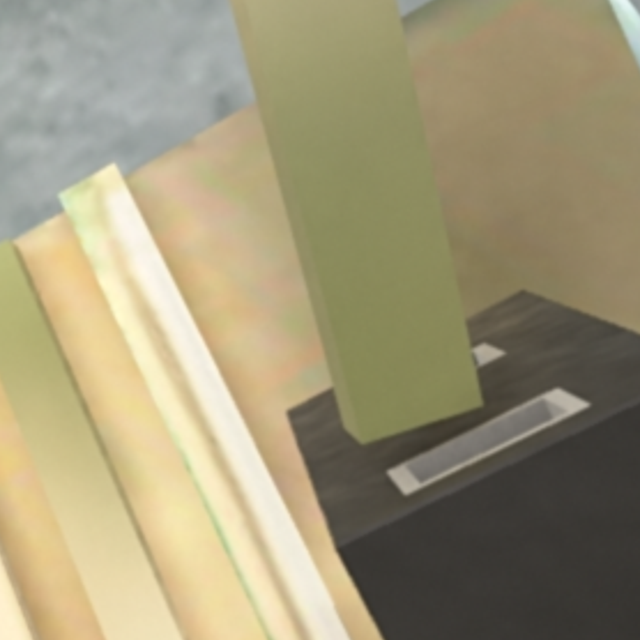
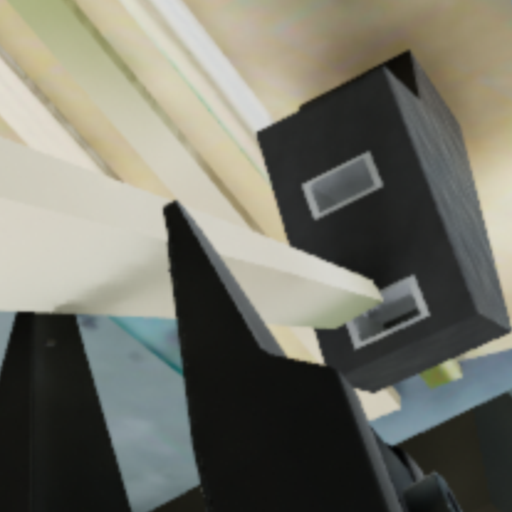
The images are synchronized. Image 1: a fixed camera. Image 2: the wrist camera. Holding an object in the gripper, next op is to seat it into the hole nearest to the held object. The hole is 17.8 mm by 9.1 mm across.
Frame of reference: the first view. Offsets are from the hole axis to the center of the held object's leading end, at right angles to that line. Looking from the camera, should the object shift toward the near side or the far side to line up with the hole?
Near side

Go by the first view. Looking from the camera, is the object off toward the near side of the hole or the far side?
Far side

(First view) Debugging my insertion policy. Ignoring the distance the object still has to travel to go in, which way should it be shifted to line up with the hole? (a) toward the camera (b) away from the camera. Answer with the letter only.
a

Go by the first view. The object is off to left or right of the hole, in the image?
Left

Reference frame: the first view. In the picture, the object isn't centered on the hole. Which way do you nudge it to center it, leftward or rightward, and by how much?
Rightward, 5.9 mm

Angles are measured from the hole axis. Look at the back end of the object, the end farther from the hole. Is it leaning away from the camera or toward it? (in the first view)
Toward it

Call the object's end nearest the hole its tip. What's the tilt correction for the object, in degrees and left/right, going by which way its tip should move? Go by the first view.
12° right

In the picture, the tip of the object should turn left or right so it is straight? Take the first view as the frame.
right

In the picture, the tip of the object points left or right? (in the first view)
left

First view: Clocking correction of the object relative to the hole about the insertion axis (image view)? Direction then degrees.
CW 7 deg

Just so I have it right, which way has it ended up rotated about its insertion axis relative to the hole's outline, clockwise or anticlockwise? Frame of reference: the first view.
Anticlockwise
